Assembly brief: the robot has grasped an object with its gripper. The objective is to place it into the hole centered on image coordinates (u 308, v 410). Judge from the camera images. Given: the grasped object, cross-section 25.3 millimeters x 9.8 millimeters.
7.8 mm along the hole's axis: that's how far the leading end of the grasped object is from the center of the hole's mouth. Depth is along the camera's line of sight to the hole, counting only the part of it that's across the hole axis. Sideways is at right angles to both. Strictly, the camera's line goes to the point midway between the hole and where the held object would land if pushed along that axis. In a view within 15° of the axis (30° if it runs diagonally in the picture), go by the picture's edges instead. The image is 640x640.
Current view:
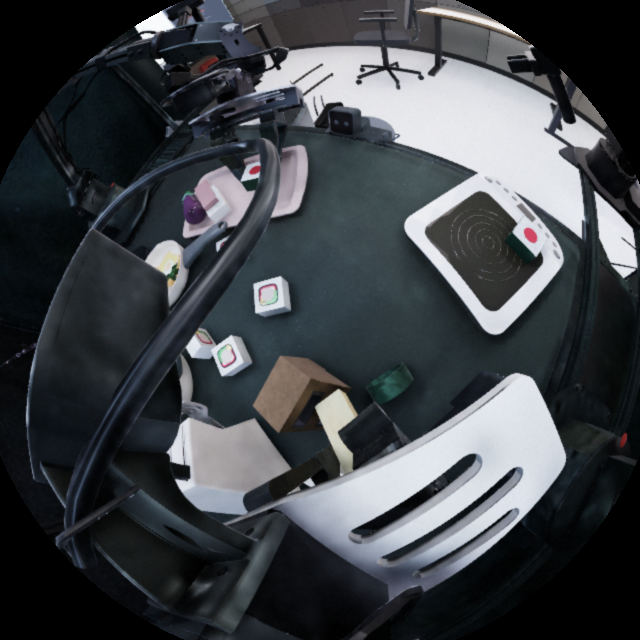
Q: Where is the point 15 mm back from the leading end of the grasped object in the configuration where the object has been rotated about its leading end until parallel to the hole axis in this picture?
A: (343, 409)

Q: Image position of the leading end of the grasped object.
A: (329, 399)

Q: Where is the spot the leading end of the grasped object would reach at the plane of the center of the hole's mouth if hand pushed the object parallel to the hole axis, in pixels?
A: (322, 394)

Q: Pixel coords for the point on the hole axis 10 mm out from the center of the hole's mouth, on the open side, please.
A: (317, 417)

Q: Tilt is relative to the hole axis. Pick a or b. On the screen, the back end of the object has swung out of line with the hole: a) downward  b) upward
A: a

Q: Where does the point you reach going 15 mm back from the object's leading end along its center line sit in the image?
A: (336, 413)

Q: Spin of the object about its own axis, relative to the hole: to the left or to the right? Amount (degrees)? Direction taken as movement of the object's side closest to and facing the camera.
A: 8° right

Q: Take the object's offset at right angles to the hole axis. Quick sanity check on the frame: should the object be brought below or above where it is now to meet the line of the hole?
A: Below

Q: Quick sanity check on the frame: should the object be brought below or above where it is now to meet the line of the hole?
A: Below

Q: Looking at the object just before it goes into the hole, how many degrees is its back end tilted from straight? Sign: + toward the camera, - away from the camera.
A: +8°

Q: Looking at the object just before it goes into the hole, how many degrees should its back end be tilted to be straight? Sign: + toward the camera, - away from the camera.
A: -8°
